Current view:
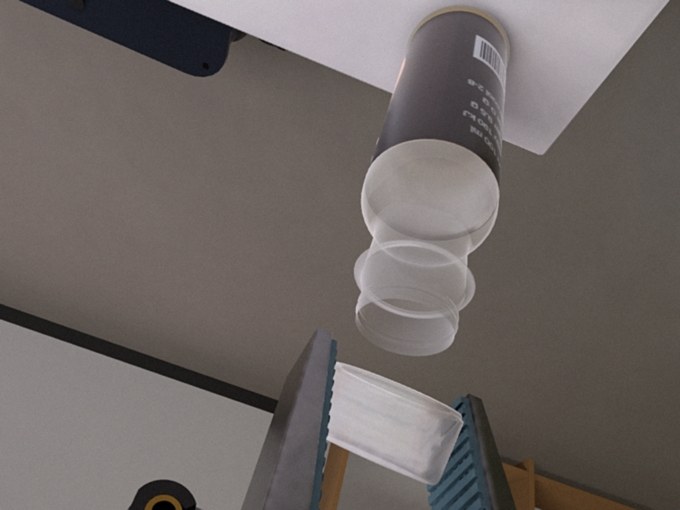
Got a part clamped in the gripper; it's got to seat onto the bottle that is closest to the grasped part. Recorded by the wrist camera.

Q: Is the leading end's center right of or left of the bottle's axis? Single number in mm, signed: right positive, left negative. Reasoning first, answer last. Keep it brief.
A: Leading end at [394, 389], bottle at [405, 321]
Gap along the axis ≈ 24.2 mm
Pushed straight on, it lands at [406, 321]
Its miss has a component of 1.4 px right
Scale that way ≈ 3.1 px/mm
Offset = 1.4 / 3.1 = 0.5 mm
So: +0.5

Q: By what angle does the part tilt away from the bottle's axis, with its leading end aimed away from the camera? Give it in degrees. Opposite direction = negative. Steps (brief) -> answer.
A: If it were straight, the part would be seen about 64° from end-on
It's seen about 85° from end-on
Its tail end leans 85 - 64 = 21° away from the camera, so its leading end points toward the camera
So: -21

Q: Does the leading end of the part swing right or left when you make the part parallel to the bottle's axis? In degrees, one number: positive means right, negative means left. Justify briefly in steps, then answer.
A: Leading end at [394, 389]
20 mm back along its center line: [370, 456]
If it were straight, that would be at [383, 456]
The difference has a component of 13.0 px left
At about 3.64 px/mm, that's 13.0 / 3.64 = 3.6 mm
Its tail end leans asin(3.6 / 20) = 10° that way, so its leading end points right
So: -10

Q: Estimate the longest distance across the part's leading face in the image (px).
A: 146 px

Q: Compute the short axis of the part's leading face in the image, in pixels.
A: 13 px

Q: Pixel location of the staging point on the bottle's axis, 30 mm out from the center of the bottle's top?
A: [390, 407]

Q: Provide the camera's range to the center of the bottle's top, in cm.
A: 16.7 cm
